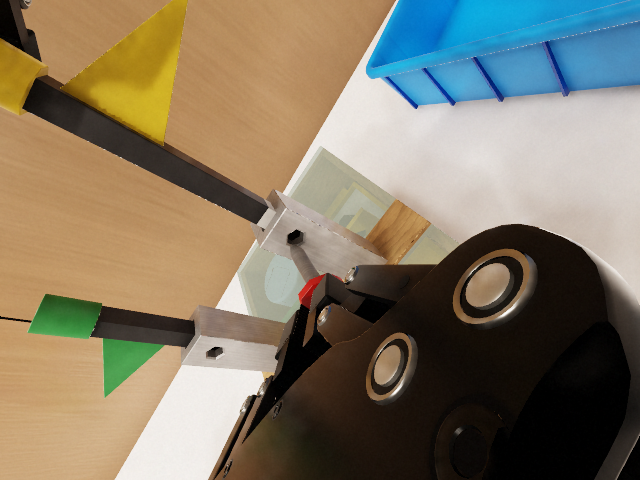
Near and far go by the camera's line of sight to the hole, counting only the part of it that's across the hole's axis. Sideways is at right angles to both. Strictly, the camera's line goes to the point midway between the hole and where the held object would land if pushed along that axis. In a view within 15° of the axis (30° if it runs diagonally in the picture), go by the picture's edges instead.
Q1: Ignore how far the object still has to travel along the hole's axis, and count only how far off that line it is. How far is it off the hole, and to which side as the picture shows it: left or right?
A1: 2.7 mm to the left
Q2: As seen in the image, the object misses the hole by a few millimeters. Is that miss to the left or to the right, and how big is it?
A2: To the left, 2.7 mm
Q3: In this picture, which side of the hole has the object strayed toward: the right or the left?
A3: It has strayed toward the left.
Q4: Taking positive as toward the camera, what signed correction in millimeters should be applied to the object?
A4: +1.6 mm
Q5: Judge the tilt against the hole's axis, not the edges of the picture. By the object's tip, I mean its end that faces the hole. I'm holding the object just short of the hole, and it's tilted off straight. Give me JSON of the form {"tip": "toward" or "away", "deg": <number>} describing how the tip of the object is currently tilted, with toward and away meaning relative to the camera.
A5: {"tip": "toward", "deg": 4}
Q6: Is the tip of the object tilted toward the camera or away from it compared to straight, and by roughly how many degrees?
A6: Toward the camera, 4°
